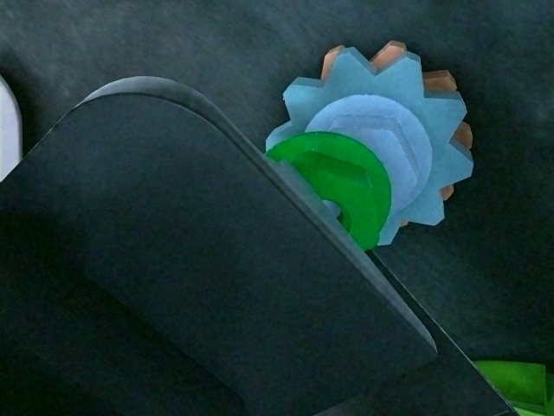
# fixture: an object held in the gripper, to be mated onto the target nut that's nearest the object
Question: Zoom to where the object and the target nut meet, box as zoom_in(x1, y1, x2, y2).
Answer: zoom_in(210, 20, 550, 360)
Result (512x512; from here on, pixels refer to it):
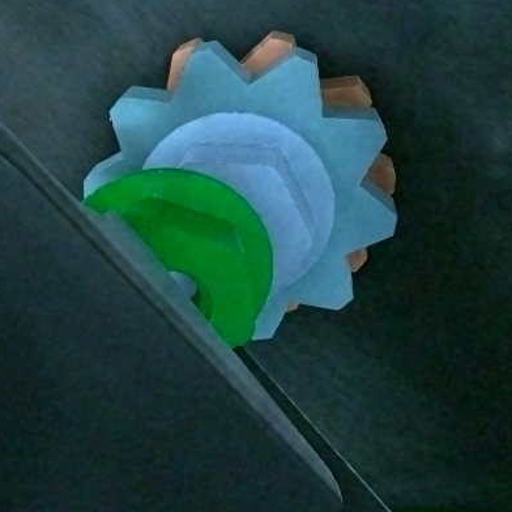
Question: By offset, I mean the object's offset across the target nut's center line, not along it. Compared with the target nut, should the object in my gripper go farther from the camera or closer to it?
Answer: It should go closer to the camera.
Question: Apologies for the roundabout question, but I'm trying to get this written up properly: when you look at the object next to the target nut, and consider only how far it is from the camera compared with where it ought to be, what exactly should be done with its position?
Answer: Move it closer to the camera
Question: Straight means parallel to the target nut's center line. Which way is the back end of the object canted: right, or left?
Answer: It's canted right.
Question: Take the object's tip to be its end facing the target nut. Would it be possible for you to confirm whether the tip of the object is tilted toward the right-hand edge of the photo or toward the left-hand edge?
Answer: It is tilted toward the left-hand edge.
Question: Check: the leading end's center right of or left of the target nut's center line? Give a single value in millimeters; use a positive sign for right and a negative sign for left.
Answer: -7.5
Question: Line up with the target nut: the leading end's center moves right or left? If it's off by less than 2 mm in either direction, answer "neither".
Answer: Right
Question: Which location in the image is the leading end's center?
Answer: (161, 270)
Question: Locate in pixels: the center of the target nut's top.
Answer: (223, 237)
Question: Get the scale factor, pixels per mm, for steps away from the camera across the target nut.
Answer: 5.8
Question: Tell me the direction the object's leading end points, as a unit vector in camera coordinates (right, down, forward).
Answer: [0.01, -0.47, 0.88]
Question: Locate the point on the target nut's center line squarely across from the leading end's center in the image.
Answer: (219, 252)
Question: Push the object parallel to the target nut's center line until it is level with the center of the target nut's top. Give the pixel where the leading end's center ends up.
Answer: (168, 254)
